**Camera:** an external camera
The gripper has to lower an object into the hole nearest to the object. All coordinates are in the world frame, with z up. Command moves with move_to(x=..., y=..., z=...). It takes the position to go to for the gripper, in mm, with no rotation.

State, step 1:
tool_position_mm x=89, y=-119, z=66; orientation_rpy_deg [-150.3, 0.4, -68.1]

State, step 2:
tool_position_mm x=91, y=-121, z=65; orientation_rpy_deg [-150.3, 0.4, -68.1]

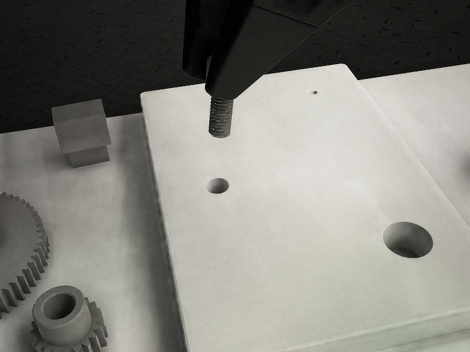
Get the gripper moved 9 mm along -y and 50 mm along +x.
move_to(x=141, y=-130, z=65)
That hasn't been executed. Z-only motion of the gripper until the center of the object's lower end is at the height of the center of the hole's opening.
move_to(x=91, y=-121, z=40)
